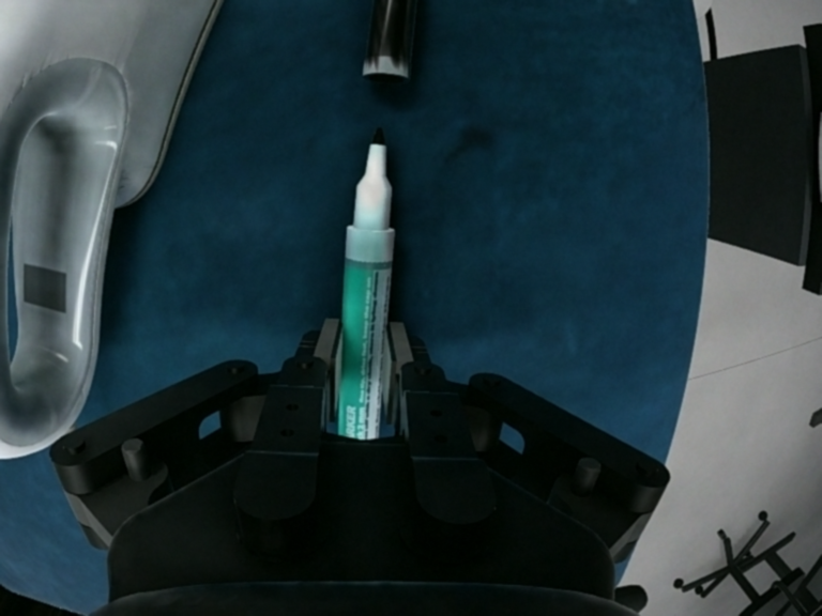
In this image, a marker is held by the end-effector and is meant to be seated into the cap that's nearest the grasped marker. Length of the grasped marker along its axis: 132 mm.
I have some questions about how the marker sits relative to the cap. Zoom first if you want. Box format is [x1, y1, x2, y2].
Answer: [320, 50, 500, 230]
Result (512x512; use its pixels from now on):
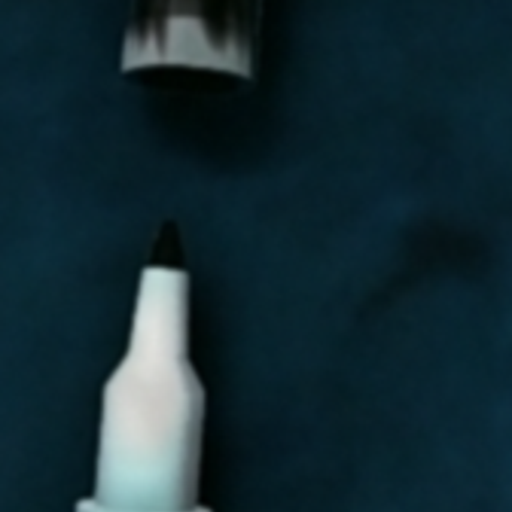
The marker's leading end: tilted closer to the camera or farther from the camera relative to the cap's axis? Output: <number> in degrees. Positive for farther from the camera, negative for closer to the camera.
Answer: +1
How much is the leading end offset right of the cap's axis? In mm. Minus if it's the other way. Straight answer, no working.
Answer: -0.4
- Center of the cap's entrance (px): (188,81)
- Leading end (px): (170,221)
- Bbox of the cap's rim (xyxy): [135, 69, 240, 93]
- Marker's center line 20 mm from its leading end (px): (154,389)
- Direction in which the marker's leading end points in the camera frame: [0.09, -0.95, -0.29]
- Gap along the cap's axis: 17.7 mm
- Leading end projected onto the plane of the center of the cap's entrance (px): (185,77)
